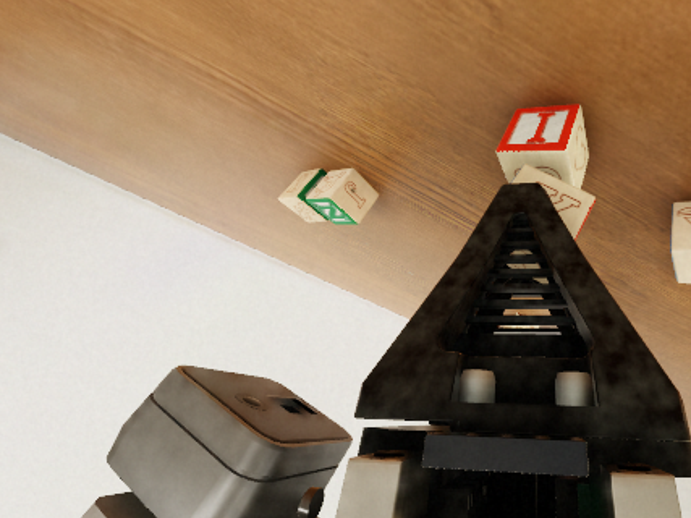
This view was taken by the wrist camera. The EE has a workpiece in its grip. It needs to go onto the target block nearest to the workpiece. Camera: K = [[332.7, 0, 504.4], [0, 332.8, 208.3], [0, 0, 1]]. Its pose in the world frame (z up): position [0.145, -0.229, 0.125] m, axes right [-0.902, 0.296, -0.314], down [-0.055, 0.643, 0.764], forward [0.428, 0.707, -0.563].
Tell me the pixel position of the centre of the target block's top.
(537, 178)
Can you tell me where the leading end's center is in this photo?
(554, 198)
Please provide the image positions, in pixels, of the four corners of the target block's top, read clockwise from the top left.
(493, 151), (566, 150), (577, 203), (514, 200)
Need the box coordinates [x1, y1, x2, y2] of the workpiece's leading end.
[520, 160, 598, 231]
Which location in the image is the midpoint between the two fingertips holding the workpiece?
(524, 208)
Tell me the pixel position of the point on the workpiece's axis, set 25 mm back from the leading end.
(525, 247)
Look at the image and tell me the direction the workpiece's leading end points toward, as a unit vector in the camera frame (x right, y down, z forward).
[0.50, -0.76, 0.42]
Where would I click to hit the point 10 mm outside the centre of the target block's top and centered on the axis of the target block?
(530, 195)
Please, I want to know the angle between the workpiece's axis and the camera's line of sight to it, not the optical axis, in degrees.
59.4°
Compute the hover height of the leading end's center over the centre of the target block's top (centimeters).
0.68 cm
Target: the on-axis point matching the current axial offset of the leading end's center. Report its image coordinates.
(532, 190)
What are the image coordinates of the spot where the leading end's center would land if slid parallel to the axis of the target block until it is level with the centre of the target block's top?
(558, 186)
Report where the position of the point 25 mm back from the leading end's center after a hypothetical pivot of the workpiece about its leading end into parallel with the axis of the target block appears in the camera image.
(538, 249)
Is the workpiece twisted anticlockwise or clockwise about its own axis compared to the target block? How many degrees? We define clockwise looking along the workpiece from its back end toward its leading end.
Clockwise, 22.1°
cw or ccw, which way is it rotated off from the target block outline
cw
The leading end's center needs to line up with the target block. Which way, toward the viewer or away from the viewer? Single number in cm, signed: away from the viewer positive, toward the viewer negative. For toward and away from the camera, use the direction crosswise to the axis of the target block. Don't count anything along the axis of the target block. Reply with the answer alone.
-0.08
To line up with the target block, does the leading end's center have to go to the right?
No
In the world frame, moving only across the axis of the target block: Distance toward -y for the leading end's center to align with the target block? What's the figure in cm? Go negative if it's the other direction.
+0.46
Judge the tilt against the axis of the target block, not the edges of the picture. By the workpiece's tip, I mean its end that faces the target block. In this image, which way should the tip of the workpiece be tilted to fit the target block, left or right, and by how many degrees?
Left, 11.2 degrees
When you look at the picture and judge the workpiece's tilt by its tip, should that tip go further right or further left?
The tip should go further left.
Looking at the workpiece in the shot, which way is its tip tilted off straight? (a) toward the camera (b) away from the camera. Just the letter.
a
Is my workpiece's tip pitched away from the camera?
No.
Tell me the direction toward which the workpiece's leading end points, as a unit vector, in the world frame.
[-0.23, -0.04, -0.97]
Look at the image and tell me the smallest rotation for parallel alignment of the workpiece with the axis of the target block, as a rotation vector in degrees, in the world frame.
[3, -13, 0]
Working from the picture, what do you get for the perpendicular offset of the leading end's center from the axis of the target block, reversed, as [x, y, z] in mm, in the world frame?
[8.3, -4.6, 0.0]
